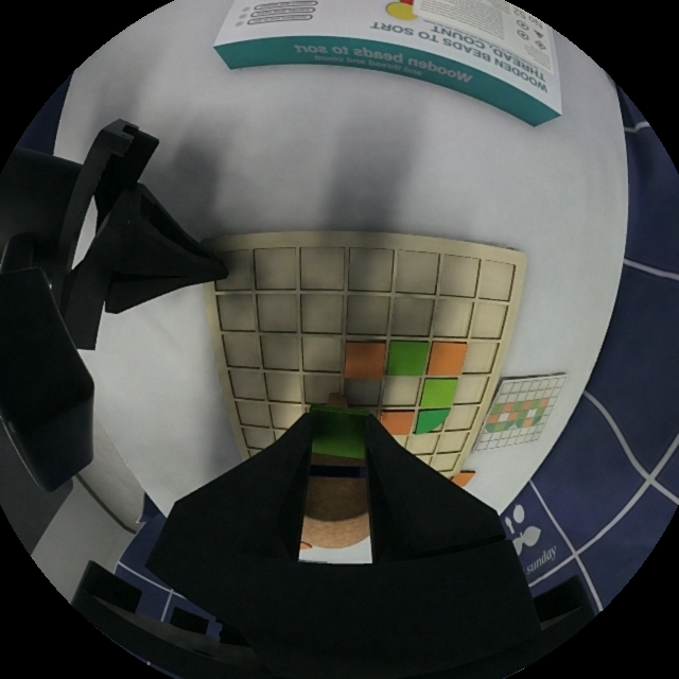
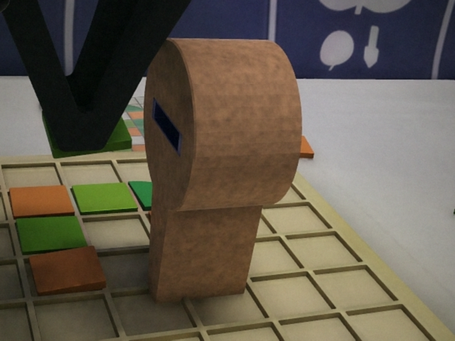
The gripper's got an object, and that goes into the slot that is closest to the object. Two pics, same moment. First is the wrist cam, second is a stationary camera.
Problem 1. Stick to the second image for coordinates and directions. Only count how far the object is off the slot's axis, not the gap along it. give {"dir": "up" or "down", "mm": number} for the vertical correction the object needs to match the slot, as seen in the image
{"dir": "down", "mm": 0.8}

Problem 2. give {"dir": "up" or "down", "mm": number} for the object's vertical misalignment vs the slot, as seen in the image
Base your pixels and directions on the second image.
{"dir": "up", "mm": 0.8}

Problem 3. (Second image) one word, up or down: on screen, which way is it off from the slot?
up

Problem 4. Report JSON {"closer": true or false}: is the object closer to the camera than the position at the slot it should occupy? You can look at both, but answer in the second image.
{"closer": false}

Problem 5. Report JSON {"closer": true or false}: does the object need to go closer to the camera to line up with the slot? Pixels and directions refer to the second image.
{"closer": true}

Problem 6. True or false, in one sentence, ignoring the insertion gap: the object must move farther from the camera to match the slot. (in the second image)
False, it must not move farther from the camera.

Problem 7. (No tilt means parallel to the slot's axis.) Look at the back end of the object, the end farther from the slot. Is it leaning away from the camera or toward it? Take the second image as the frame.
Away

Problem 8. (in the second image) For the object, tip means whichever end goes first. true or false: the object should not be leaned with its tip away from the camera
false

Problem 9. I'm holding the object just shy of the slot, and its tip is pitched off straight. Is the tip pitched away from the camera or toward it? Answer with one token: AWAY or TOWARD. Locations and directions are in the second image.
TOWARD

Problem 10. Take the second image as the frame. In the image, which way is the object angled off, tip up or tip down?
Tip up
